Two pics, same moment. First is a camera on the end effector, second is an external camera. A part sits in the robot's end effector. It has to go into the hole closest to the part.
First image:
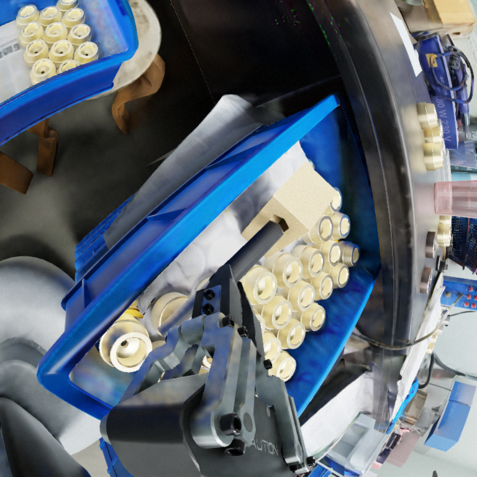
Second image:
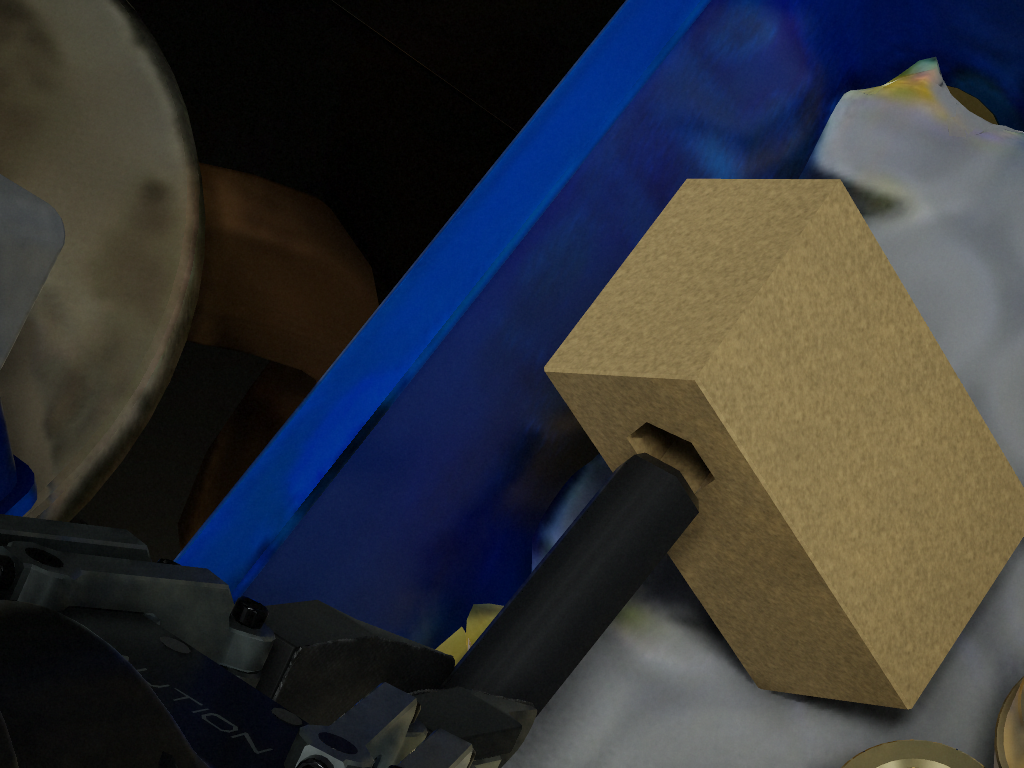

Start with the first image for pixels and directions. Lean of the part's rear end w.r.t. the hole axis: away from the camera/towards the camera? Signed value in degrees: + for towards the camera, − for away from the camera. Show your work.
If it were straight, the part would be seen about 58° from end-on
It's seen about 57° from end-on
Its rear end leans 58 - 57 = 1° towards the camera, so its leading end points away from the camera
=> 1
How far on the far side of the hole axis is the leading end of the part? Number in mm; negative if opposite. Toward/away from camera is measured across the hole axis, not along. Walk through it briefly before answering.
The first image: leading end at x=276, y=227, hole at x=279, y=223
The second image: leading end at x=664, y=481, hole at x=670, y=458
Let g be the gap along the axis, d the offset away from the first image's camera, and s the offset to the right in the first image
s ≈ 0.2 mm
In the first image it looks 4.2 mm out along the axis: 0.84 g + 0.55 d = 4.2
In the second image it looks 1.5 mm across the axis (right is positive): 0.83 d + 0.56 s = 1.5
Solving: g = 3.9 mm, d = 1.7 mm
=> 1.7
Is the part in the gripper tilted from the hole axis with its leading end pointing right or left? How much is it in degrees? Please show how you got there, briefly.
Leading end at x=276, y=227
50 mm back along its center line: x=231, y=272
If it were straight, that would be at x=234, y=275
The difference has a component of 4.7 px left
At about 1.48 px/mm, that's 4.7 / 1.48 = 3.2 mm
Its rear end leans asin(3.2 / 50) = 4° that way, so its leading end points right
=> right, 4 deg
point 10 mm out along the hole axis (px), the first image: x=272, y=231
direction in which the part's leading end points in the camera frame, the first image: [0.66, -0.62, 0.42]
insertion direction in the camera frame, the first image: [0.62, -0.67, 0.41]
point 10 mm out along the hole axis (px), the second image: x=640, y=500
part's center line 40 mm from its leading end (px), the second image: x=528, y=650
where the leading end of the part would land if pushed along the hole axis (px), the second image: x=676, y=465
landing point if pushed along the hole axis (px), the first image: x=278, y=224
